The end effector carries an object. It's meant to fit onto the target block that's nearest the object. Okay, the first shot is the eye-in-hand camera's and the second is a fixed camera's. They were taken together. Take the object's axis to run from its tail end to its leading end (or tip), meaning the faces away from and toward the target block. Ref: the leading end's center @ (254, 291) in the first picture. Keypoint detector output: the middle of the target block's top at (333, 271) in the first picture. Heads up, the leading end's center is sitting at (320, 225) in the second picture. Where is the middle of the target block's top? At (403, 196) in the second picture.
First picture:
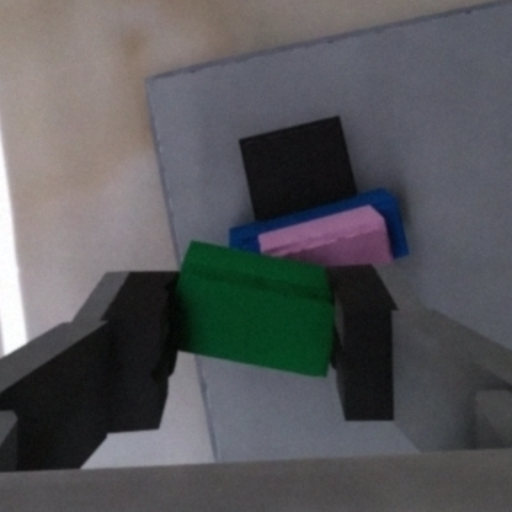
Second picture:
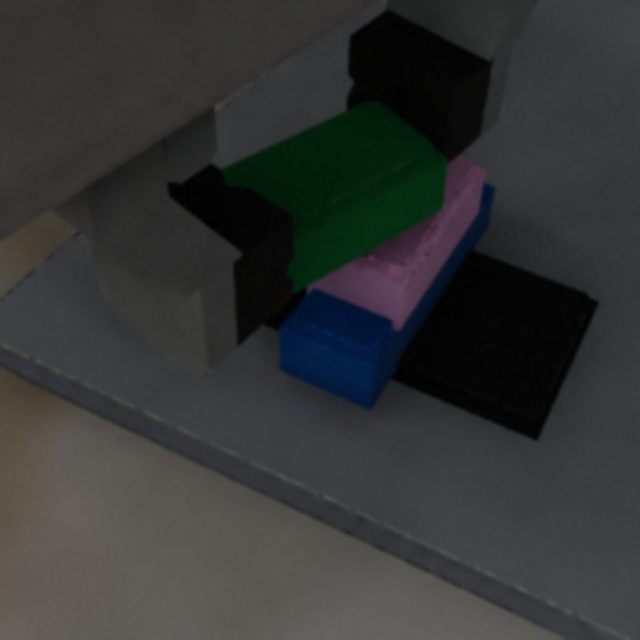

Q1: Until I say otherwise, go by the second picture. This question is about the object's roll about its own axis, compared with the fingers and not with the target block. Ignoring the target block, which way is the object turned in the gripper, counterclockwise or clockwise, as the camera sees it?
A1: It's turned clockwise in the gripper.

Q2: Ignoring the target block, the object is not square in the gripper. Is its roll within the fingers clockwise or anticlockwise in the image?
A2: Clockwise

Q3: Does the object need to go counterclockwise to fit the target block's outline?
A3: Yes

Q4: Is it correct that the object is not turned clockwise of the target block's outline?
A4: No

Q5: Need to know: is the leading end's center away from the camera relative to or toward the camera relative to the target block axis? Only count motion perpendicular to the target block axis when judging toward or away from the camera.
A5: Toward

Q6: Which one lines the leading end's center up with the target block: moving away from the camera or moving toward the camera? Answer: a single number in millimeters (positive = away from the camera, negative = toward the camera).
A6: 15.6

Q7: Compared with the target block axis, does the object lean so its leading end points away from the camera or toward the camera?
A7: Away

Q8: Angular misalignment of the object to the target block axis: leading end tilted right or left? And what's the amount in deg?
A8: Right, 2 degrees

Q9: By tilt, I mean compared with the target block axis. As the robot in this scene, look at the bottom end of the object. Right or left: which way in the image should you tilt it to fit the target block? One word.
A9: left
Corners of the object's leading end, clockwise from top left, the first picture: (190, 239), (331, 267), (318, 342), (174, 315)
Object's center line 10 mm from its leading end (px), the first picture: (254, 321)
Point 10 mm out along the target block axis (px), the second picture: (408, 145)
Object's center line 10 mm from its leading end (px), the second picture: (319, 172)
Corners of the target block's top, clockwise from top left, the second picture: (404, 134), (480, 160), (401, 270), (315, 236)
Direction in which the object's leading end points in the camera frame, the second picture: [-0.07, 0.74, 0.67]
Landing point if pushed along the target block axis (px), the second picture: (319, 260)
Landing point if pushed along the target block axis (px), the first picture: (252, 275)

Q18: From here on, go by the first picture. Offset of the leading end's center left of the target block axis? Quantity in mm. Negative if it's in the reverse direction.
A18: 18.6

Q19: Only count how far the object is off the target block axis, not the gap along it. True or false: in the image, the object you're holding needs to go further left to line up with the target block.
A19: False
